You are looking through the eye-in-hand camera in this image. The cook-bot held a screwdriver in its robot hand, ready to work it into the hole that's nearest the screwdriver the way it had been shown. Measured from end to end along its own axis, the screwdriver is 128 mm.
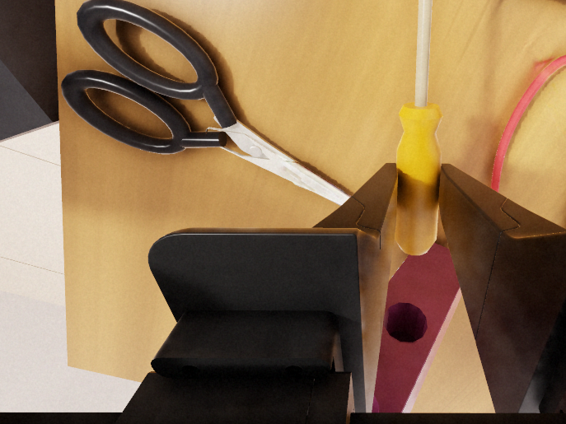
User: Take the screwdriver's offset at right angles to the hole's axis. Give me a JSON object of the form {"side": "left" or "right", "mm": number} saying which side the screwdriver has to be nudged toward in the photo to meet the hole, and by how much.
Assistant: {"side": "right", "mm": 1.2}
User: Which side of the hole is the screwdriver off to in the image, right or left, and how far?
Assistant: Left, 1.2 mm
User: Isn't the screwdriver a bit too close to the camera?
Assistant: No
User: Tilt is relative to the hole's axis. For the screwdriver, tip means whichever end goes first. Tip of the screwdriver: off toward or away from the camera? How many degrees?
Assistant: Toward, 2°
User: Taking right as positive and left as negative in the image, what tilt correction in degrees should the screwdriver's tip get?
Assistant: -5°
